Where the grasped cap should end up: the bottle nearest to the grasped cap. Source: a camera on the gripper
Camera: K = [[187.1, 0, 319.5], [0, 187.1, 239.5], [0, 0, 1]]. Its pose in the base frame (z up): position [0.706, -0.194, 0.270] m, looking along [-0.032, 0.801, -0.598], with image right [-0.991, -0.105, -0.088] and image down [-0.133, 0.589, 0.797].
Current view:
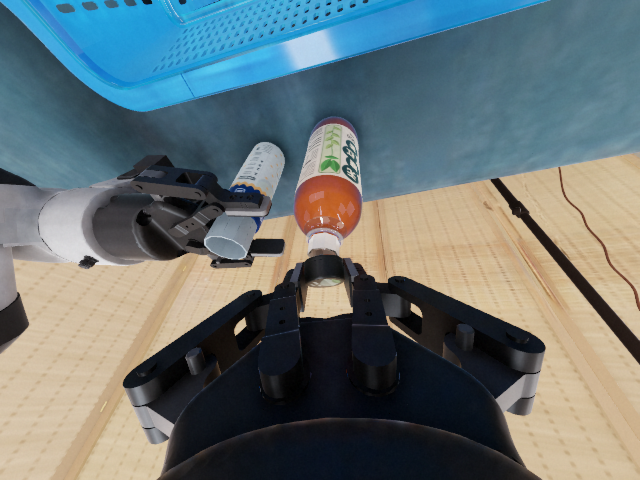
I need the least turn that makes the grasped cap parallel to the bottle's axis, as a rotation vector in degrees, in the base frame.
[8, 11, 0]
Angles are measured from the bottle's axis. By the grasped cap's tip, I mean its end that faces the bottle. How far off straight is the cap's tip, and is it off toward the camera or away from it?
9°, toward the camera
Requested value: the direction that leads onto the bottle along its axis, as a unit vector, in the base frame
[0.00, 0.00, -1.00]
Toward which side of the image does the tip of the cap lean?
Left
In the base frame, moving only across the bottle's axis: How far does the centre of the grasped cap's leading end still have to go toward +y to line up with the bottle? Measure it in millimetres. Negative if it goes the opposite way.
-2
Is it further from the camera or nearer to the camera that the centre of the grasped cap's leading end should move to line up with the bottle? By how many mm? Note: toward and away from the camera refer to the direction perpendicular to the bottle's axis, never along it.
Nearer, 2 mm
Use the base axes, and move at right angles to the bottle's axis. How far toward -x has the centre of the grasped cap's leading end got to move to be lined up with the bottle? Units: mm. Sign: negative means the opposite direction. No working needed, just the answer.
-1
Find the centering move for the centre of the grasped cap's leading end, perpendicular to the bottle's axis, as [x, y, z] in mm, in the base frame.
[0.5, -1.9, 0.0]
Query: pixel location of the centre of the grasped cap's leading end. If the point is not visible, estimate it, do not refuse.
(323, 261)
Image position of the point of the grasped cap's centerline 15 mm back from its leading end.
(325, 280)
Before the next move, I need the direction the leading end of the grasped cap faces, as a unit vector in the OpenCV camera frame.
[-0.09, -0.88, 0.46]
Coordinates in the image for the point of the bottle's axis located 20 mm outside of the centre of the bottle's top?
(321, 279)
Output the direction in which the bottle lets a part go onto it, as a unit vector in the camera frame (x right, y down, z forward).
[0.09, -0.80, 0.60]
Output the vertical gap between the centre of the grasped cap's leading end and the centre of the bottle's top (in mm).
4 mm
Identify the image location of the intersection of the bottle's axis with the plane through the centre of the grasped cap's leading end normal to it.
(322, 260)
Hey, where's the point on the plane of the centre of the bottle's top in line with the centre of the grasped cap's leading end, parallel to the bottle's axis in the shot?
(323, 257)
